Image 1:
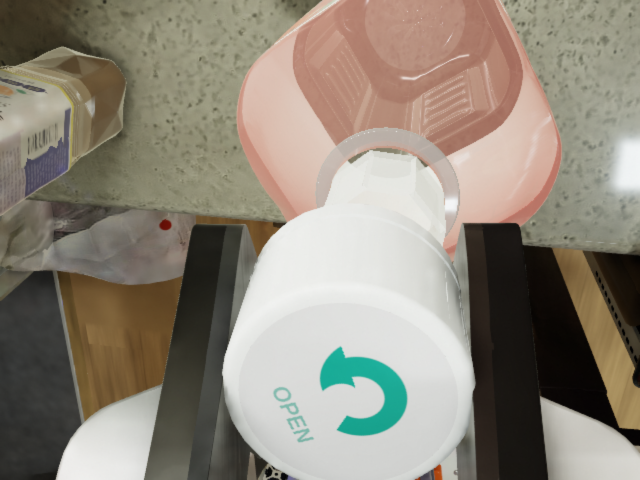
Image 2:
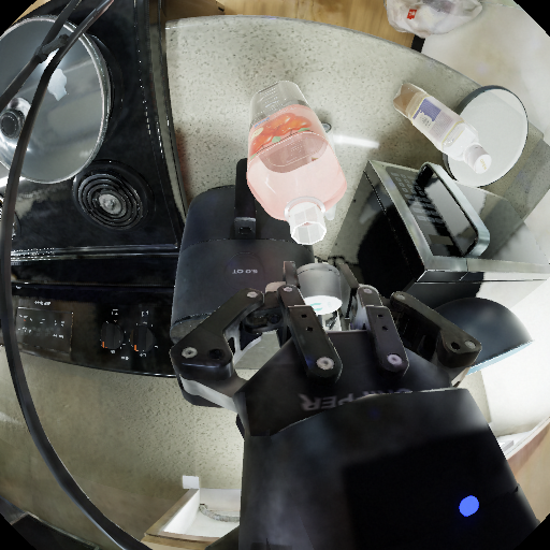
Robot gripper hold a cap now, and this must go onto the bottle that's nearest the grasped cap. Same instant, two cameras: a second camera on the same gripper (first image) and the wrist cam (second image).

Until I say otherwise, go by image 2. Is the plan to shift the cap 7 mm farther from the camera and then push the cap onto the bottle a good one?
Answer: Not yet. That move goes the wrong way. Swing the cap's back end 4.1° right, pivoting on its leading end. Move the cap 7 mm closer to the camera. Then slide it straight on.
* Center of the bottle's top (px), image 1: [380, 243]
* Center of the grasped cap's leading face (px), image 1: [354, 300]
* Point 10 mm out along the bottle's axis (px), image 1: [376, 268]
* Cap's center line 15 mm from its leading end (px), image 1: [349, 359]
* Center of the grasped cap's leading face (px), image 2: [316, 275]
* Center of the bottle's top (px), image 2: [308, 233]
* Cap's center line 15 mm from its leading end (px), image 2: [317, 295]
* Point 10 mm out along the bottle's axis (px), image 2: [310, 243]
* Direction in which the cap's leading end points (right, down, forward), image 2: [0.01, -0.85, 0.52]
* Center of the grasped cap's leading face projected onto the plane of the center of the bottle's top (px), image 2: [309, 239]
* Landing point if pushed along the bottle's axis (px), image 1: [372, 212]
